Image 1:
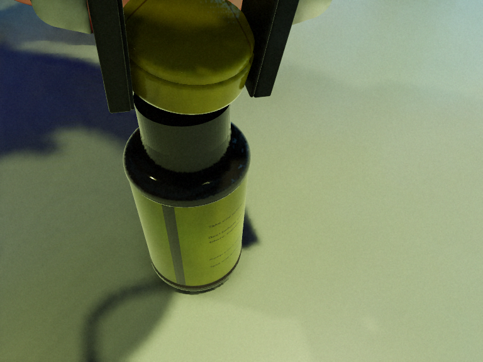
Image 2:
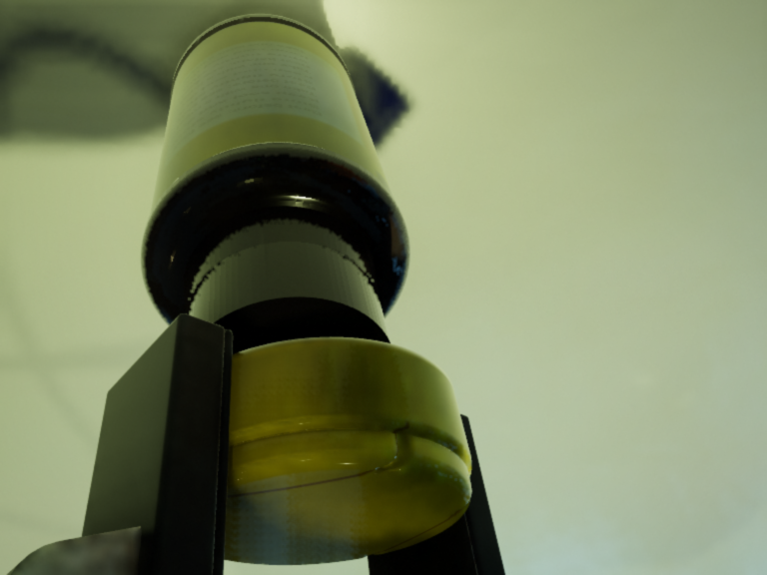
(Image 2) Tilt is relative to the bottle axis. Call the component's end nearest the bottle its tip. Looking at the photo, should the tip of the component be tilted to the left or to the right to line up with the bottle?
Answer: To the left.
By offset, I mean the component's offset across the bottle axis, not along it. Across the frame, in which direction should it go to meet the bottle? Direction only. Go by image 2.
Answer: left
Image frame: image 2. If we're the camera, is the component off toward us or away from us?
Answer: toward us
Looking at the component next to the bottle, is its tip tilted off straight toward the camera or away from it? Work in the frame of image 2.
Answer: Its tip is tilted off toward the camera.
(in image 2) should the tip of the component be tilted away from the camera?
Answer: yes
